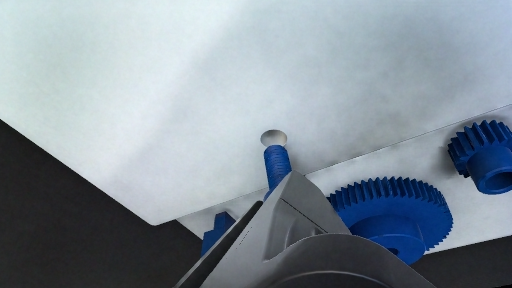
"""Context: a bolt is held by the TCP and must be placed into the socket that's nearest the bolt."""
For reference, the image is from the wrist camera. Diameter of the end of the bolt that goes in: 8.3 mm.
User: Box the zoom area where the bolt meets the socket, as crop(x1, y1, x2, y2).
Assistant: crop(220, 110, 320, 210)
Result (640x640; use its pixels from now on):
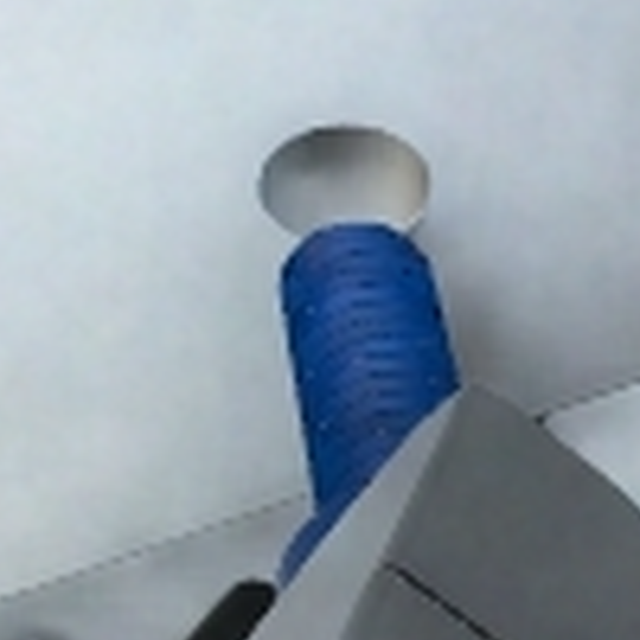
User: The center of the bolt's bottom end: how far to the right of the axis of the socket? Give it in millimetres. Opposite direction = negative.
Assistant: 0
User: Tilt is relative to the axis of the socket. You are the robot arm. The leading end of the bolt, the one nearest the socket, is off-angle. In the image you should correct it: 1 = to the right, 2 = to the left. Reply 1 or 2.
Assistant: 1
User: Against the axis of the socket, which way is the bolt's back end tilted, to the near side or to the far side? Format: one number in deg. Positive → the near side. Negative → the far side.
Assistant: 5
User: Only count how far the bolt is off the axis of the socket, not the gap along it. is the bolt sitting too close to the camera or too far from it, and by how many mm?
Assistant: too far from the camera, 3 mm
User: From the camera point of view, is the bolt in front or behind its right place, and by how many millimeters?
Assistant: Behind, 3 mm
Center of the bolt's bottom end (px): [355, 279]
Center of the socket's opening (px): [344, 189]
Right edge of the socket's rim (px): [429, 187]
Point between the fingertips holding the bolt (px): [418, 526]
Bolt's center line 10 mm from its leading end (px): [380, 410]
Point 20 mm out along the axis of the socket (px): [350, 485]
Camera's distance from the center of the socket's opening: 12.7 cm
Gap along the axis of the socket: 3 mm
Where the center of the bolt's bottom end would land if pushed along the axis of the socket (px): [354, 233]
